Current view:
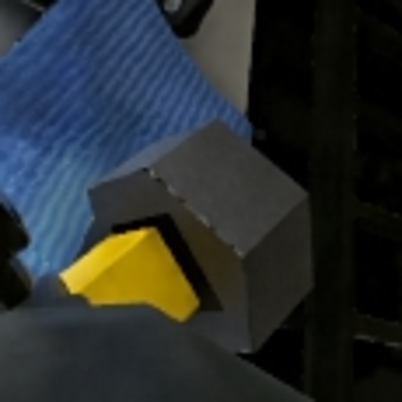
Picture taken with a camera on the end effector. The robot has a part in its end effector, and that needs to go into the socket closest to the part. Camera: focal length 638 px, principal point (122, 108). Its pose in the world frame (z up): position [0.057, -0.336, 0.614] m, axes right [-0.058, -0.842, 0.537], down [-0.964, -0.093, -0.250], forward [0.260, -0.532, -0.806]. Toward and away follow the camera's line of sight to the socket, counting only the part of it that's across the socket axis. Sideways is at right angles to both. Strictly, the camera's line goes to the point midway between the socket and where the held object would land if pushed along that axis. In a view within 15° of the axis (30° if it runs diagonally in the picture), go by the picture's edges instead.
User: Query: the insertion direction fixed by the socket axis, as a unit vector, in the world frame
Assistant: [0.52, -0.85, 0.00]
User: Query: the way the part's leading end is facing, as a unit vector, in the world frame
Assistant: [0.52, -0.85, 0.00]
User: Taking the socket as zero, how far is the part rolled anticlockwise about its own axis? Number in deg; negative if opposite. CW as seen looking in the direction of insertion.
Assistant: 1
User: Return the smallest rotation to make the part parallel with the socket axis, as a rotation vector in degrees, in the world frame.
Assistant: [0, 0, 0]
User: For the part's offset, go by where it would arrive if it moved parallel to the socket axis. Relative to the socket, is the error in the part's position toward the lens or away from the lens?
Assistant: Away from the lens
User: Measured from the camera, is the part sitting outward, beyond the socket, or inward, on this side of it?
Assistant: Outward
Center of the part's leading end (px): (153, 268)
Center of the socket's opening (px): (163, 266)
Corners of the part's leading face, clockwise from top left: (108, 236), (155, 224), (202, 304), (151, 307)
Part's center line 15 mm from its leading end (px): (119, 298)
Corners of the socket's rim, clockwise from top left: (109, 226), (168, 212), (226, 311), (159, 313)
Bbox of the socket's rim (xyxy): [109, 212, 226, 313]
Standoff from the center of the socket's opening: 0.1 mm
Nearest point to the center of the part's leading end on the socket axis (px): (163, 266)
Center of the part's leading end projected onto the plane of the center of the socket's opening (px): (153, 268)
